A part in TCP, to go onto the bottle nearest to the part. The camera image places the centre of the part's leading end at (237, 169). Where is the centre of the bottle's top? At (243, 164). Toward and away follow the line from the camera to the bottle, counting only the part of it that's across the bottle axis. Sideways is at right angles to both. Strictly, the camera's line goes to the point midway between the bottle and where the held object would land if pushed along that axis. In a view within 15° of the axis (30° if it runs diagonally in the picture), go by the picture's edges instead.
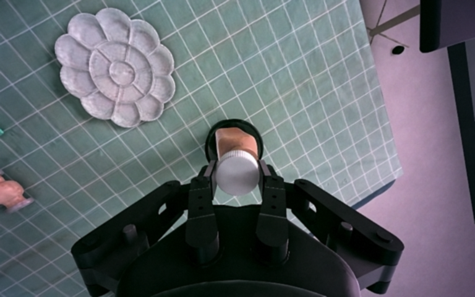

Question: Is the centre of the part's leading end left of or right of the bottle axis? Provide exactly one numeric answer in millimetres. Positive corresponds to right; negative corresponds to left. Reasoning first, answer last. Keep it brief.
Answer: Leading end at (237, 169), bottle at (243, 164)
Gap along the axis ≈ 15.1 mm
Pushed straight on, it lands at (235, 164)
Its miss has a component of 7.9 px left
Scale that way ≈ 0.92 px/mm
Offset = 7.9 / 0.92 = 8.6 mm
Final answer: -8.6
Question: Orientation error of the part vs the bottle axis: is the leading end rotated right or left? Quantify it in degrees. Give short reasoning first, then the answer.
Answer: Leading end at (237, 169)
10 mm back along its center line: (237, 174)
If it were straight, that would be at (239, 173)
The difference has a component of 1.9 px left
At about 1.08 px/mm, that's 1.9 / 1.08 = 1.8 mm
Its rear end leans asin(1.8 / 10) = 10° that way, so its leading end points right
Final answer: right, 10°
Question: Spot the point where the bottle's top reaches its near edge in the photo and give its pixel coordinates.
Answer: (236, 150)
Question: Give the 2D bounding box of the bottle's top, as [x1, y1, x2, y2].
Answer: [228, 148, 258, 178]
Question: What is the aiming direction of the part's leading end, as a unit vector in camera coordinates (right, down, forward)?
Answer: [0.00, -0.29, 0.96]
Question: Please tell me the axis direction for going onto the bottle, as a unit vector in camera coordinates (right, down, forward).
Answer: [-0.16, -0.22, 0.96]
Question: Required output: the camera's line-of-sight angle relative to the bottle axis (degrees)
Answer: 22°
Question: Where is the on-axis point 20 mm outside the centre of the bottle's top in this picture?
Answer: (247, 170)
